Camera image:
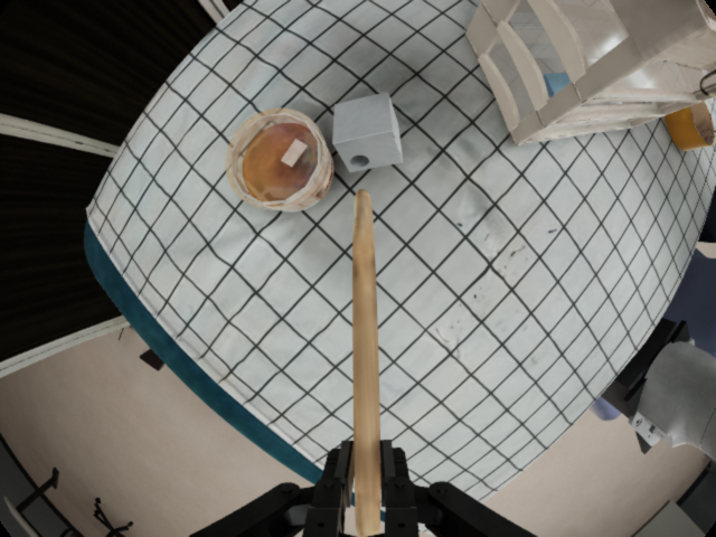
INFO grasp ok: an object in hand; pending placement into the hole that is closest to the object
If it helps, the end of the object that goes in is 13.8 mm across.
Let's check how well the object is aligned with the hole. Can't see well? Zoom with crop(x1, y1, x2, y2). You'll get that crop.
crop(260, 130, 410, 280)
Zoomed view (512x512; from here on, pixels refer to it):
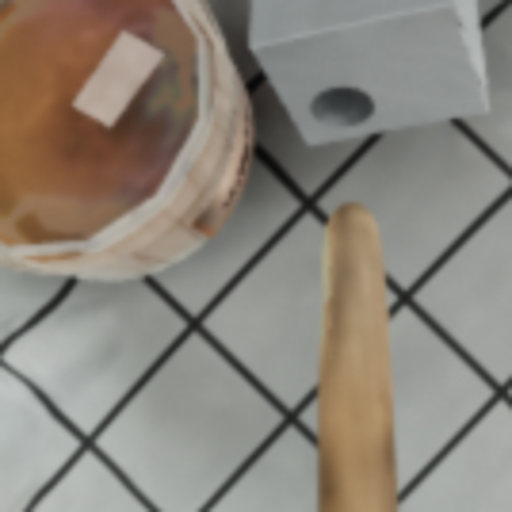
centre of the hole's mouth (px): [342, 107]
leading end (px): [351, 210]
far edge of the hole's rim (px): [342, 126]
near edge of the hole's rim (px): [341, 87]
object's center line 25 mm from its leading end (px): [353, 311]
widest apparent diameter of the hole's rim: 64 px
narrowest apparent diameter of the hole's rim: 39 px
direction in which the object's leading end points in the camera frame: [-0.01, -0.94, 0.35]
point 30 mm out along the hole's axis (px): [344, 215]
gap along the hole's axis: 0.0293 m
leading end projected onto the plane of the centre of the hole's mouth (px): [348, 105]
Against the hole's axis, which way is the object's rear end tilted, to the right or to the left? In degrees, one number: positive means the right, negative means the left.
0
